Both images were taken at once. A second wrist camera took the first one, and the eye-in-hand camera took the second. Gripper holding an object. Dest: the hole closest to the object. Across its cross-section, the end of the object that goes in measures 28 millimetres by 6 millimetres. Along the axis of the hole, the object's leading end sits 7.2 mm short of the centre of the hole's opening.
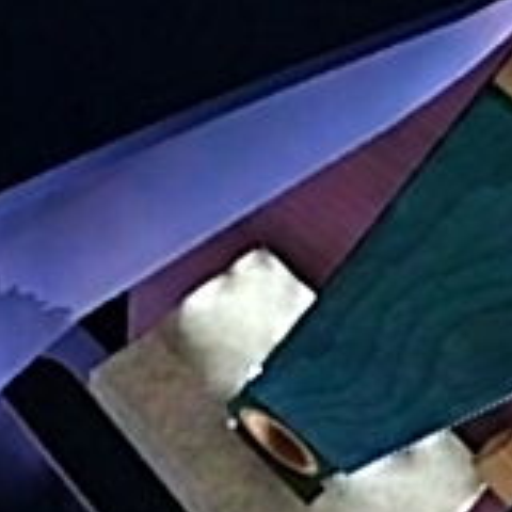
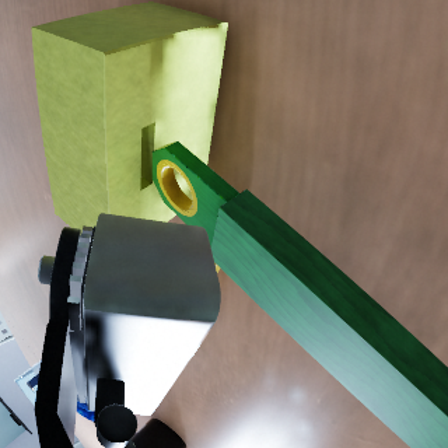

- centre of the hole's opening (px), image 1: (276, 456)
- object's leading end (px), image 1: (272, 443)
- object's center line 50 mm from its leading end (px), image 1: (333, 394)
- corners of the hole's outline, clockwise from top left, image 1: (226, 423), (246, 407), (326, 489), (308, 506)
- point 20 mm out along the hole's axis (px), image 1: (298, 427)
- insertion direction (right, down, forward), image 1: [-0.25, 0.49, 0.84]
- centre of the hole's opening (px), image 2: (147, 157)
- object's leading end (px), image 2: (158, 162)
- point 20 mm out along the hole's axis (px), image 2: (187, 181)
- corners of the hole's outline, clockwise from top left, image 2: (141, 128), (155, 122), (152, 183), (140, 191)
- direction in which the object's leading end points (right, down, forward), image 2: [-0.67, -0.62, 0.42]
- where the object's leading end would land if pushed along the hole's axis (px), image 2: (144, 154)
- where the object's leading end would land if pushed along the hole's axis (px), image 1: (264, 453)
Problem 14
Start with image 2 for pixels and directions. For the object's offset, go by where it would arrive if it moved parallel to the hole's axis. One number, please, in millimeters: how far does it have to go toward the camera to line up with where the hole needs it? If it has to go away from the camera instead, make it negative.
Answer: -3.0 mm
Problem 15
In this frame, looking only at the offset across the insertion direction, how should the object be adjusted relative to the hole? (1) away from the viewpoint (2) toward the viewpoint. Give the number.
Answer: 1
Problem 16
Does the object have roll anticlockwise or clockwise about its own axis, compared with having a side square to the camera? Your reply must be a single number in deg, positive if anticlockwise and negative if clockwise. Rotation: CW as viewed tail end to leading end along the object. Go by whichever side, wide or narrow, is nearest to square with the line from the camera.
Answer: -32
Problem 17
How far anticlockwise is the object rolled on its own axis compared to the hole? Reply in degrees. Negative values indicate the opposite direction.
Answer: 8
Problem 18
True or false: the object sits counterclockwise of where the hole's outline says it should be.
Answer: True.
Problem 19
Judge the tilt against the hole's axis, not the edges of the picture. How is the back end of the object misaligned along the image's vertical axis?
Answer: Tilted down
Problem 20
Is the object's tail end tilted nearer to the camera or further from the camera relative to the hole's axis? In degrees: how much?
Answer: nearer, 1 deg
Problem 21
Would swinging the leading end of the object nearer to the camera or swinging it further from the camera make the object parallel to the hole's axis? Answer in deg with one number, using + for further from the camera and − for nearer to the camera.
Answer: -1
